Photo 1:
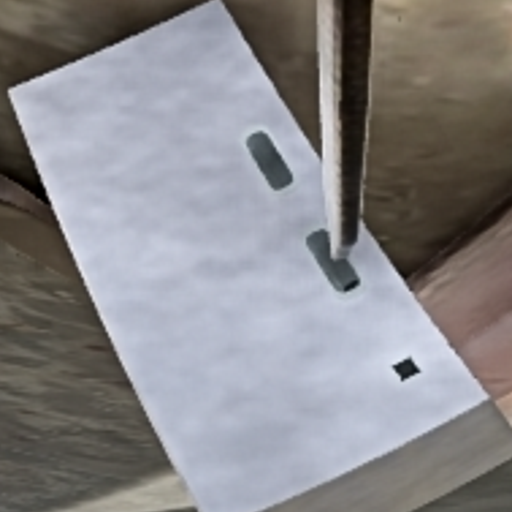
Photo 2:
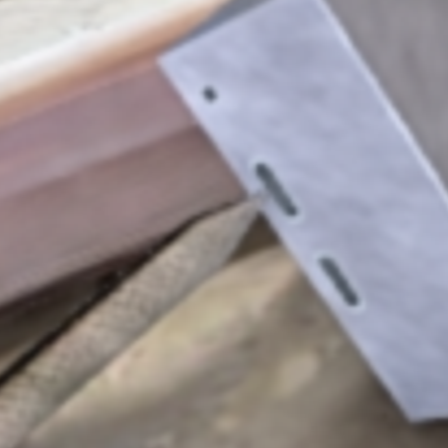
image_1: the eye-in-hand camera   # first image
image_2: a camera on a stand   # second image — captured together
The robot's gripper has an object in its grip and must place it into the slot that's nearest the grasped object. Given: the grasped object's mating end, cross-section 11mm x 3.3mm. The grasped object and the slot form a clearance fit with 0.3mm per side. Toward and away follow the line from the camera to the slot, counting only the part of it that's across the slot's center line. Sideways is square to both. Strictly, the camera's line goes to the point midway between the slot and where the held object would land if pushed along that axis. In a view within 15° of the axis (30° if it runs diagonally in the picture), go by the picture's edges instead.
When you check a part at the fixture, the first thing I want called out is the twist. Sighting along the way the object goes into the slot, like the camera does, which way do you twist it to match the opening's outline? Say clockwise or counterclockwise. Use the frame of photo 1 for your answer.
counterclockwise

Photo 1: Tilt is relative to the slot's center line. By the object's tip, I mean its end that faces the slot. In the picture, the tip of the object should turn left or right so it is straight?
right

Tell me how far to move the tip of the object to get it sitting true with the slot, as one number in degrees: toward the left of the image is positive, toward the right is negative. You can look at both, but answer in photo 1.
-15°

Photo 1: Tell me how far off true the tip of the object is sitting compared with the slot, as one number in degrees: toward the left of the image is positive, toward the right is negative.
15°

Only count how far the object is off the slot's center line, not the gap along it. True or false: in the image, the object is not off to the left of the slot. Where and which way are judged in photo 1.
True

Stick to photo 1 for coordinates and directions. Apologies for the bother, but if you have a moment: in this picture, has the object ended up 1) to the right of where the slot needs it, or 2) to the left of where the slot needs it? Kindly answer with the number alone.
1
